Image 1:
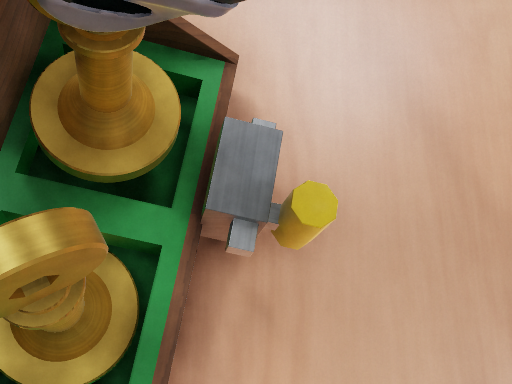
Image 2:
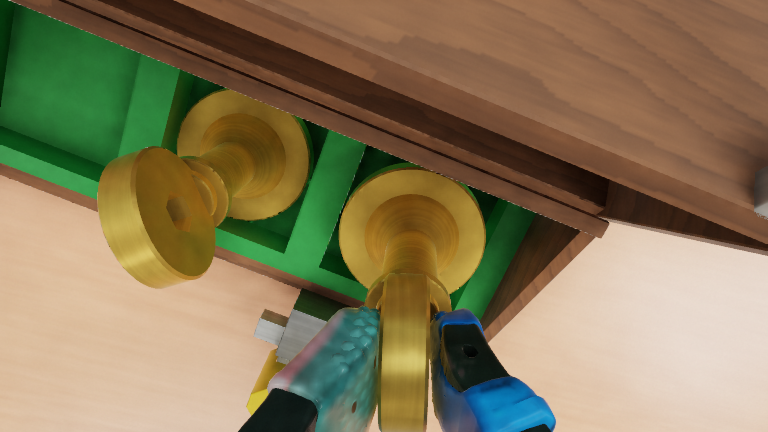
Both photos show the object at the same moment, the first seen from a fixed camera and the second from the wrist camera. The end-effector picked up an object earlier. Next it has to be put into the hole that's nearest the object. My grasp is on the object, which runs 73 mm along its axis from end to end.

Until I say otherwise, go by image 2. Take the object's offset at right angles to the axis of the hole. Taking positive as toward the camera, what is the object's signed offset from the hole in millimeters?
+1.8 mm
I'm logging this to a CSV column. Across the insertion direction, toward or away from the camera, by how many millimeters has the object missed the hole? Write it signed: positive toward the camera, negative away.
1.8
